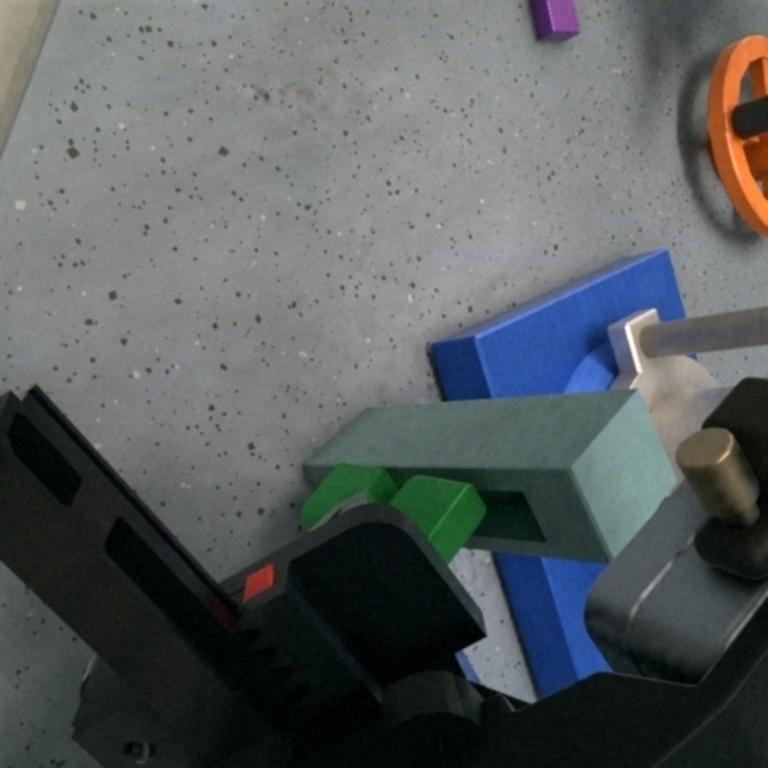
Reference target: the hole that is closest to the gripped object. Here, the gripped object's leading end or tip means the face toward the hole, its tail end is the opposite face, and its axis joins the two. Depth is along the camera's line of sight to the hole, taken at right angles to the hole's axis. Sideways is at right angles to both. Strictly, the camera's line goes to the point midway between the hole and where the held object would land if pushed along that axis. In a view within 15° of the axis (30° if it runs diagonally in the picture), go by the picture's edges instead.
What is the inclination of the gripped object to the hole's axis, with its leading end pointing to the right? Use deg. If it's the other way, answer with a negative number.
-5.9
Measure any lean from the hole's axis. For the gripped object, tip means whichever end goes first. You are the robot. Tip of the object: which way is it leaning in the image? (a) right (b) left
b
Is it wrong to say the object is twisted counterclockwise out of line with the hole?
Yes
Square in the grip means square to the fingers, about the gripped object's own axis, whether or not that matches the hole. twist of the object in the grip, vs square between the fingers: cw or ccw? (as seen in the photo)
cw
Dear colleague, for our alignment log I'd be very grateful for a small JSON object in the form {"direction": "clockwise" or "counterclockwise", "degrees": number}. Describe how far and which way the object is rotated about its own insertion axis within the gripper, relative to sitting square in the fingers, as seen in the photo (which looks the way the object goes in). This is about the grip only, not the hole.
{"direction": "clockwise", "degrees": 6.0}
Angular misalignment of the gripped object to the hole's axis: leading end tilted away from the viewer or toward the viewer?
toward
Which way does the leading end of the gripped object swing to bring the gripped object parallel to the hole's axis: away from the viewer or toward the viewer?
away
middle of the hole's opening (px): [454, 512]
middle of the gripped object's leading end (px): [410, 483]
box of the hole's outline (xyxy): [375, 485, 548, 543]
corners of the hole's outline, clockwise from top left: [375, 485], [522, 491], [548, 543], [399, 528]
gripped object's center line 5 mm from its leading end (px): [398, 497]
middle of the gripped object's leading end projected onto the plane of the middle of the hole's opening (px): [416, 477]
